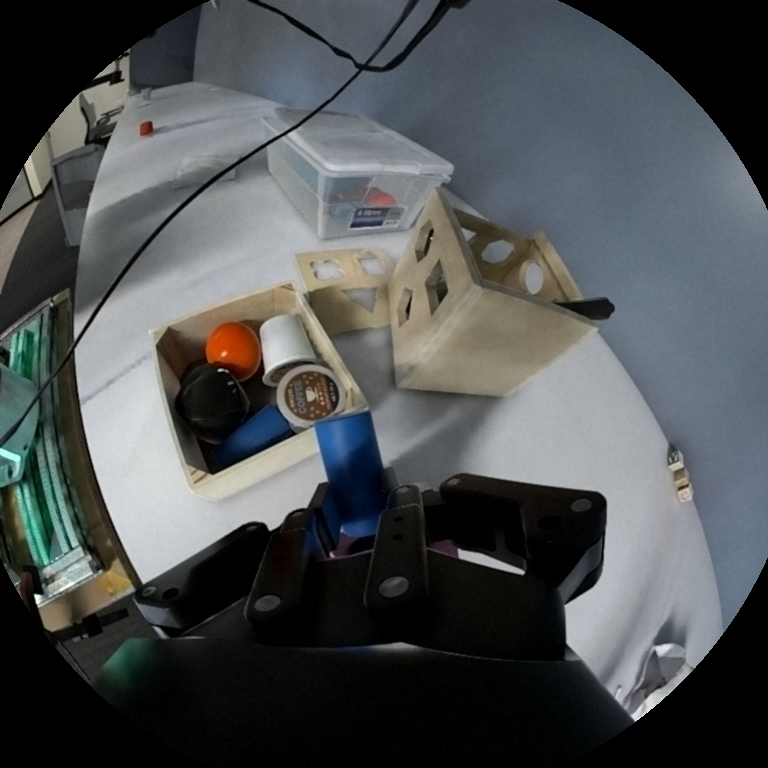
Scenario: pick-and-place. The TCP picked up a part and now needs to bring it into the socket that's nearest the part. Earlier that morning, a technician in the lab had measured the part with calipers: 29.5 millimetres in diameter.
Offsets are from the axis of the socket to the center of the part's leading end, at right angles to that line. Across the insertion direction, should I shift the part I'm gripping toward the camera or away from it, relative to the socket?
I should shift it toward the camera.
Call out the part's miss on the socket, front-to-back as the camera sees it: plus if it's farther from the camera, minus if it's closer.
+2.2 mm
